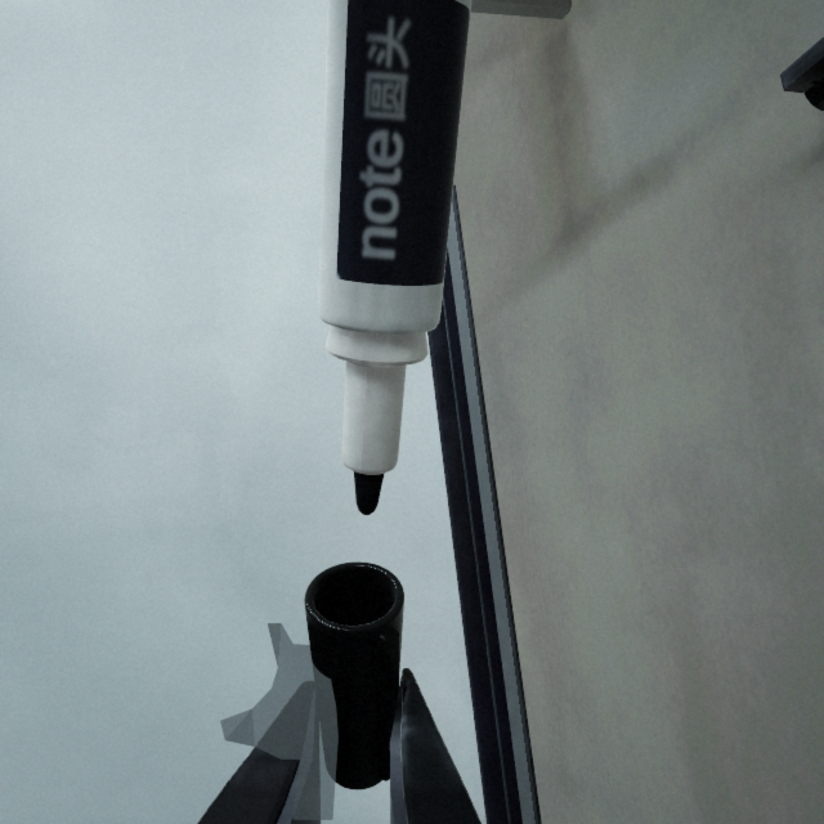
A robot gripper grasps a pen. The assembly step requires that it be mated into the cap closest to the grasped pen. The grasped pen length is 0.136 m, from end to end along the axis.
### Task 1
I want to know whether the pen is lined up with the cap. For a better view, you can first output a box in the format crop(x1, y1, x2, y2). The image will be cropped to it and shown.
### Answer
crop(170, 220, 600, 650)
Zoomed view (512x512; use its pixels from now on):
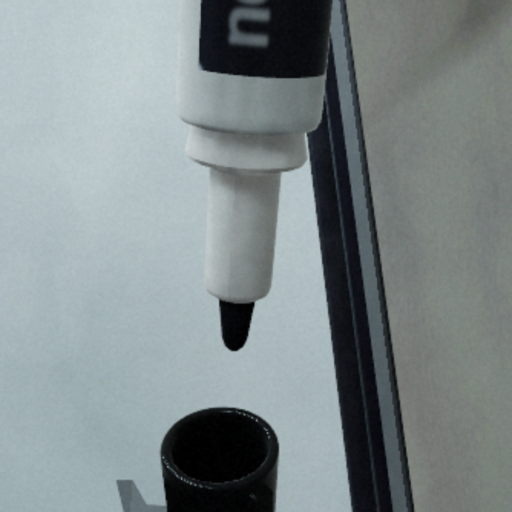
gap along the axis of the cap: 1.36 cm
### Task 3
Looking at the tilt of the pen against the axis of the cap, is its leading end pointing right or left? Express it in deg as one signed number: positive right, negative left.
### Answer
-4.0
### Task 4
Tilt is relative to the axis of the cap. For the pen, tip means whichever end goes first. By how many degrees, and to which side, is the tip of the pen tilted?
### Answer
4.0° to the left
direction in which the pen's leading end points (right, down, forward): [-0.08, 0.94, 0.32]
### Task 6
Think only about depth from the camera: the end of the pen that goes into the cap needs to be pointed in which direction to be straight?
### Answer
Away from the camera
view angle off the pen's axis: 62.3 deg
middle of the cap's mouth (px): (219, 444)
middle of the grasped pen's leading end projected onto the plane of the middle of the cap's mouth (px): (234, 441)
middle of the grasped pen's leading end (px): (233, 349)
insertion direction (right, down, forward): [-0.02, 0.88, 0.47]
